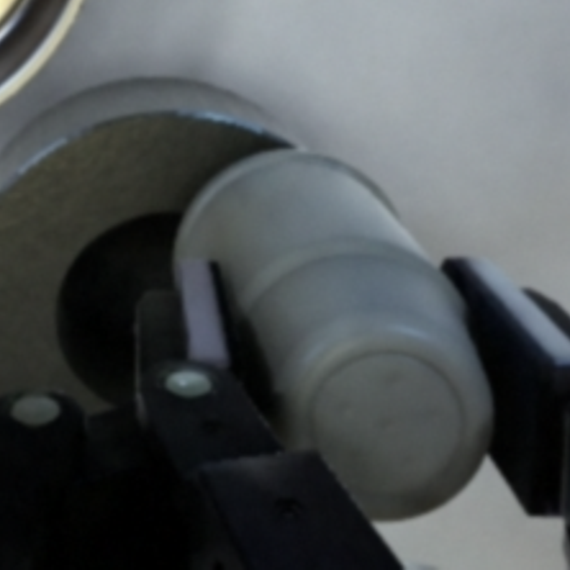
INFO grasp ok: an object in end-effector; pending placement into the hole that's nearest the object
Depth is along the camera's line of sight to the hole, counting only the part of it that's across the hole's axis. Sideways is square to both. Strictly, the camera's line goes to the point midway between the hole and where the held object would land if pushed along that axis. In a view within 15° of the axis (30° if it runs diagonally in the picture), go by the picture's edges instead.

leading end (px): (287, 260)
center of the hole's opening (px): (166, 316)
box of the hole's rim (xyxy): [55, 212, 278, 416]
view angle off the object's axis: 19.2 degrees
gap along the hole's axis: 5 mm
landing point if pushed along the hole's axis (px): (282, 251)
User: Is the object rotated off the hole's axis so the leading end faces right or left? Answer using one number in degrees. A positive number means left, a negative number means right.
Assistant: -1.2
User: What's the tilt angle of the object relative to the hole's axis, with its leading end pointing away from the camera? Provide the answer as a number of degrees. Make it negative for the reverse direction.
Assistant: 8.7
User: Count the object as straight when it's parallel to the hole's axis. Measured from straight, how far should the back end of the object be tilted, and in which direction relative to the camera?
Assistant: 8.7°, away from the camera
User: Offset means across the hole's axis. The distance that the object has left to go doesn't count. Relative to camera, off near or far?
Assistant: Near
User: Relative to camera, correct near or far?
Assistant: Far
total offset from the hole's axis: 28 mm
